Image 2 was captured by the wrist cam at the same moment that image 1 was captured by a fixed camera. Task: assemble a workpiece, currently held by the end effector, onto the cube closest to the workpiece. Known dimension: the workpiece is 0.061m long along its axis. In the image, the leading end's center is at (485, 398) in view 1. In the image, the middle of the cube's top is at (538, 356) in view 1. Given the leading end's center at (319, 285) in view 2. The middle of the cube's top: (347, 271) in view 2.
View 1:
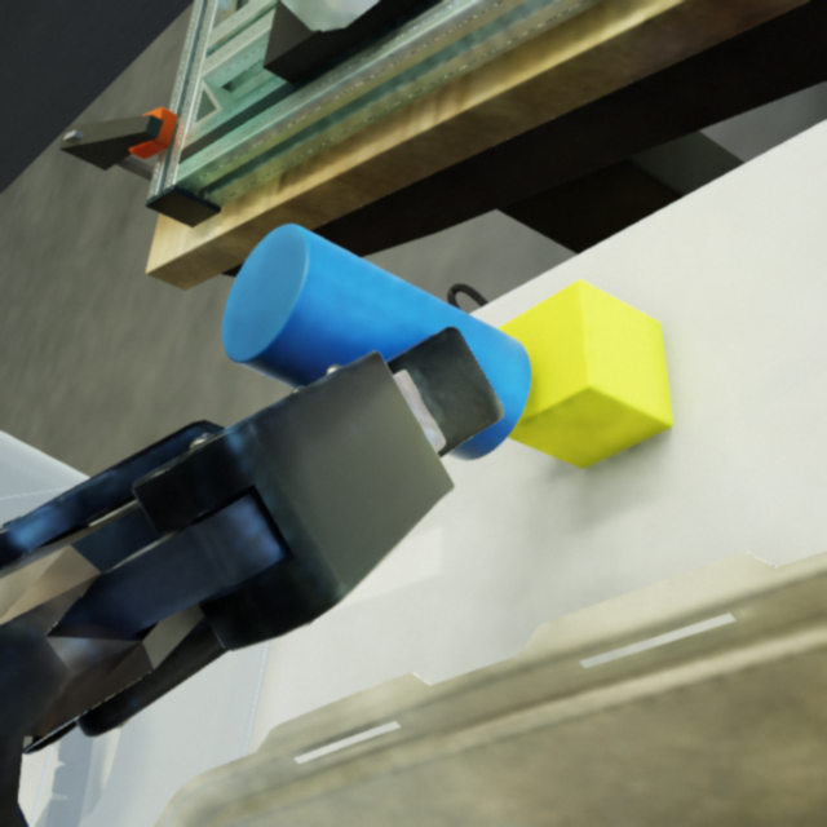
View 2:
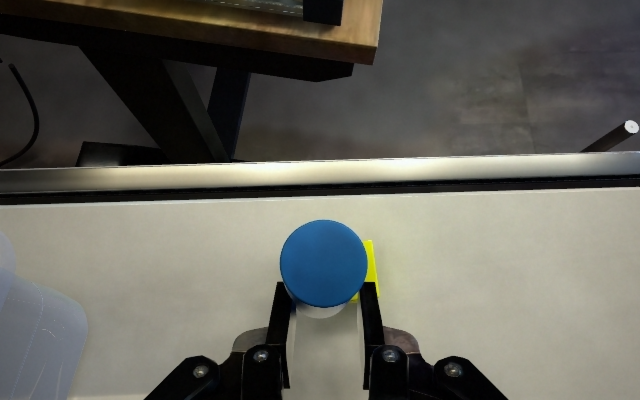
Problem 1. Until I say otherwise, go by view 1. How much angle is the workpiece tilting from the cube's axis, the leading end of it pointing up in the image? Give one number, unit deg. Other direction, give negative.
-1.1

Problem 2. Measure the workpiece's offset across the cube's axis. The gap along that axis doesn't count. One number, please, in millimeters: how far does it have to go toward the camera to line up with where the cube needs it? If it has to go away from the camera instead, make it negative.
+7.0 mm

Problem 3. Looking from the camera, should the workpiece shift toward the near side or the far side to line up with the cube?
Near side

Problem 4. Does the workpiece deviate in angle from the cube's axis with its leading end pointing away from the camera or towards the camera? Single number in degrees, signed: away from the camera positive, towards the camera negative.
-0.9

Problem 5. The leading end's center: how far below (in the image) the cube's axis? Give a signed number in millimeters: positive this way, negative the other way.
13.5

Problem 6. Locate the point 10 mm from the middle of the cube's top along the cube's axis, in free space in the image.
(505, 340)

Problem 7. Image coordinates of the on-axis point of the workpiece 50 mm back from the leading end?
(307, 313)

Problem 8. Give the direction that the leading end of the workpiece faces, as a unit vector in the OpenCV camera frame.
[0.76, 0.34, 0.56]

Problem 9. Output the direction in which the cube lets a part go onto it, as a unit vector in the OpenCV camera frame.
[0.76, 0.32, 0.57]

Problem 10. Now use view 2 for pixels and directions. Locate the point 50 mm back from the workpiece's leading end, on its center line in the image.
(324, 268)

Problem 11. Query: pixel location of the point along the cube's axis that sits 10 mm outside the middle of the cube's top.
(349, 268)

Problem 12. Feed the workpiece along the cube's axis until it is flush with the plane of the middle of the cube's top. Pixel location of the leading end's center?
(319, 285)

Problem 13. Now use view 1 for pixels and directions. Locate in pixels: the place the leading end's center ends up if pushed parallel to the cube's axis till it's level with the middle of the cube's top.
(494, 402)

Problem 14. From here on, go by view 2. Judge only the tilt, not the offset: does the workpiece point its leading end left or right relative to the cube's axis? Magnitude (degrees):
Right, 0.1°
